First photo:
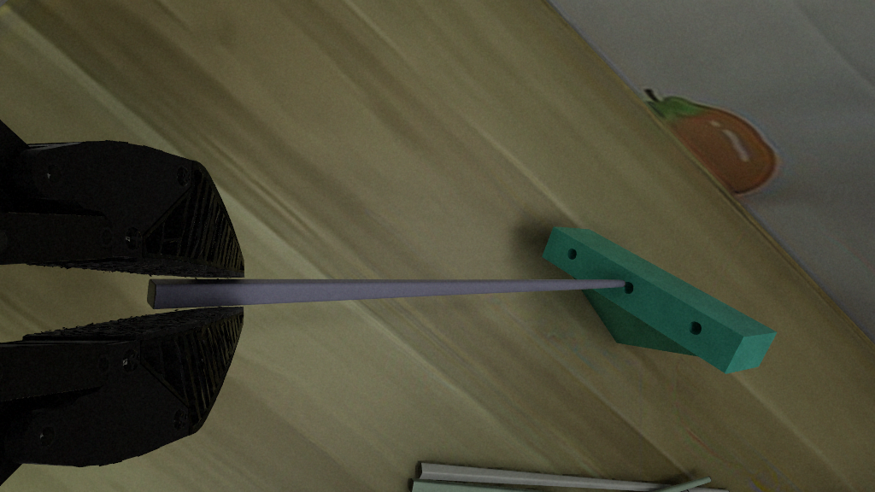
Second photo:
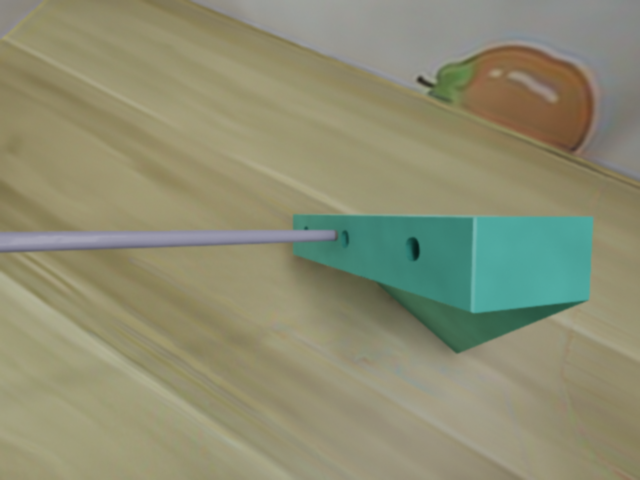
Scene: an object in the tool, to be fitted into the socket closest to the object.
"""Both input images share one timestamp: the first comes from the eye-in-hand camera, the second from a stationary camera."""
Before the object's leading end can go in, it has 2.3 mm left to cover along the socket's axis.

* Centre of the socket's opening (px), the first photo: (628, 287)
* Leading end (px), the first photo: (622, 283)
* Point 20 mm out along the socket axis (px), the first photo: (606, 288)
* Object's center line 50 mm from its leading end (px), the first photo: (565, 284)
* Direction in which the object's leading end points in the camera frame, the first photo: [0.76, 0.03, 0.64]
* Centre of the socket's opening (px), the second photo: (344, 239)
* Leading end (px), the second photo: (336, 235)
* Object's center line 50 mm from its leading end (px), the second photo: (194, 238)
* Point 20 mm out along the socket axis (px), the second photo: (292, 240)
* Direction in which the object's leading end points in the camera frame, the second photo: [0.93, -0.02, 0.37]
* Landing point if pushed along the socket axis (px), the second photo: (341, 235)
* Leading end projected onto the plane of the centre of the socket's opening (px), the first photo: (625, 283)
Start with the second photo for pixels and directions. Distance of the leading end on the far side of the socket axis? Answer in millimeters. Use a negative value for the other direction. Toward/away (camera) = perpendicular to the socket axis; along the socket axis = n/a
+2.6
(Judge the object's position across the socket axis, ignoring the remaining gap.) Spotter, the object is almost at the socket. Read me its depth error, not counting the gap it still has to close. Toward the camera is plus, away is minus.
-2.6 mm
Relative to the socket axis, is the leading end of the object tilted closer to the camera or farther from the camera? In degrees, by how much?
Farther, 0.4°
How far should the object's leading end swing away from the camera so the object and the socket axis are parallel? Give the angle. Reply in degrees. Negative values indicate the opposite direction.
-0.4
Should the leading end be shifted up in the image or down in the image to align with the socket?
Down
